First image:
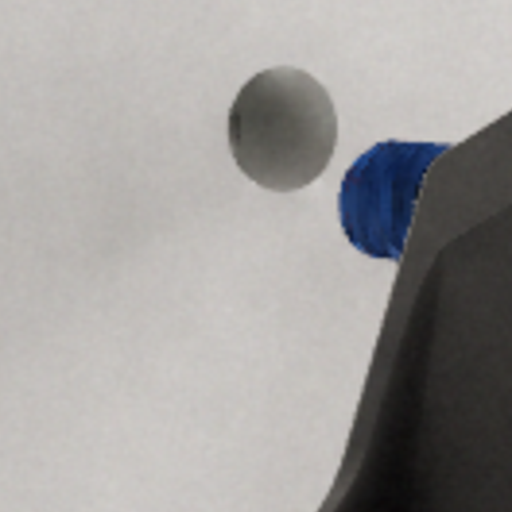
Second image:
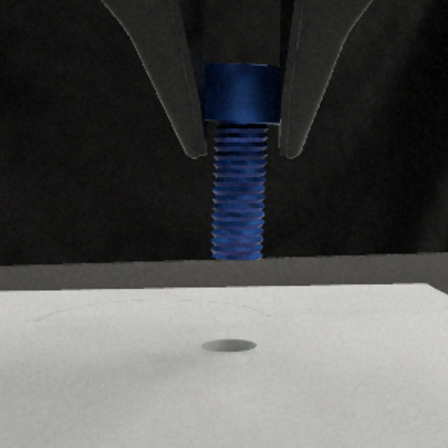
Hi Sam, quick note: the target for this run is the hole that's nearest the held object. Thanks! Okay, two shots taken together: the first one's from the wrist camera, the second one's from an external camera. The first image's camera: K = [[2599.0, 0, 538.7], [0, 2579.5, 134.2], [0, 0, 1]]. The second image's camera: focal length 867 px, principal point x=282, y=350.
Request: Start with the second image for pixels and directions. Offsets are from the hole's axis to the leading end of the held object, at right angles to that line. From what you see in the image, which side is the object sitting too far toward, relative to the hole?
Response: The right
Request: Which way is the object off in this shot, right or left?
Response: It's off to the right.
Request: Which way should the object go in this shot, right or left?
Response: It should go left.
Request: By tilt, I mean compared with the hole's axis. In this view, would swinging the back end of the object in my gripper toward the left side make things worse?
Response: No
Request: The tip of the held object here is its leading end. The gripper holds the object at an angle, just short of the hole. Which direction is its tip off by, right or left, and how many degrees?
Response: Left, 3 degrees
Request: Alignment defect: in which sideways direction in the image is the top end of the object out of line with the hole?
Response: Right
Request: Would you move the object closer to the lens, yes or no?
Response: No
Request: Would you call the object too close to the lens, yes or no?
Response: Yes
